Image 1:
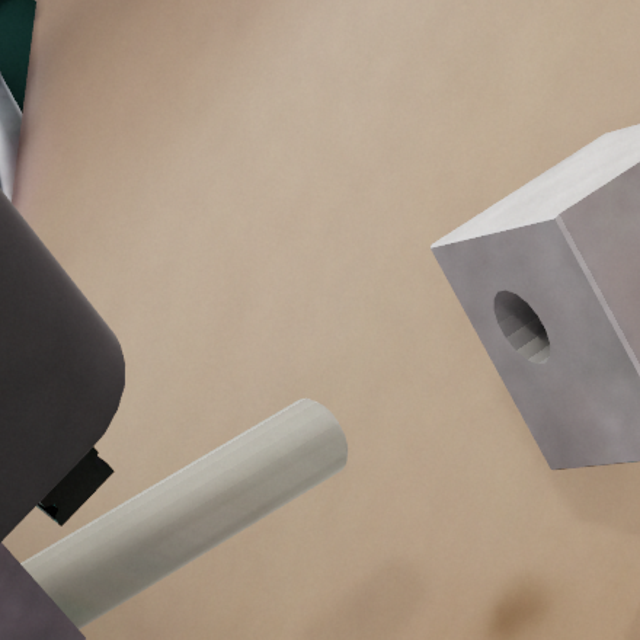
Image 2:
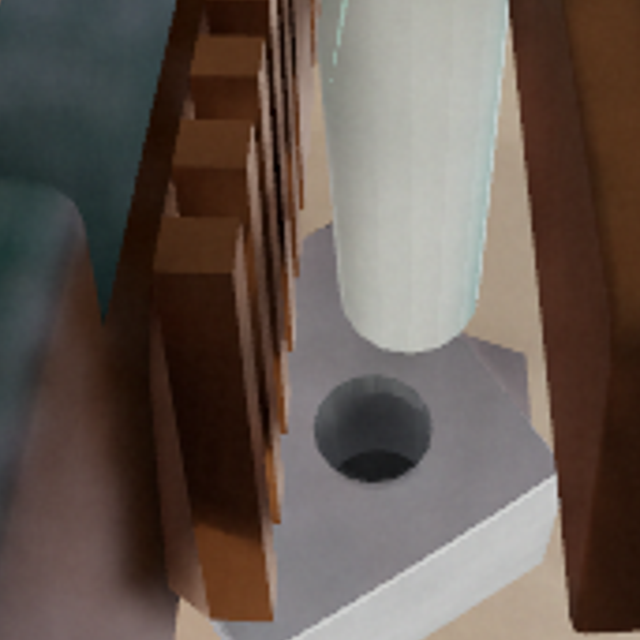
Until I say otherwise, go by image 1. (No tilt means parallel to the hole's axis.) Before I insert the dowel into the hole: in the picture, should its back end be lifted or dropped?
Dropped
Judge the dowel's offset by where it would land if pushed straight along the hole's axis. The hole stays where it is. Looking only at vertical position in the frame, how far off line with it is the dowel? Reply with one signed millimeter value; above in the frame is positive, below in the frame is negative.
+2.8 mm
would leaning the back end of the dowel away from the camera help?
yes
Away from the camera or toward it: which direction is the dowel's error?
Away from the camera.
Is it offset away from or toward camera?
Away
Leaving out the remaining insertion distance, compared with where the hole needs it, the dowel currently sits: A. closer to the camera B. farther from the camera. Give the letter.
B
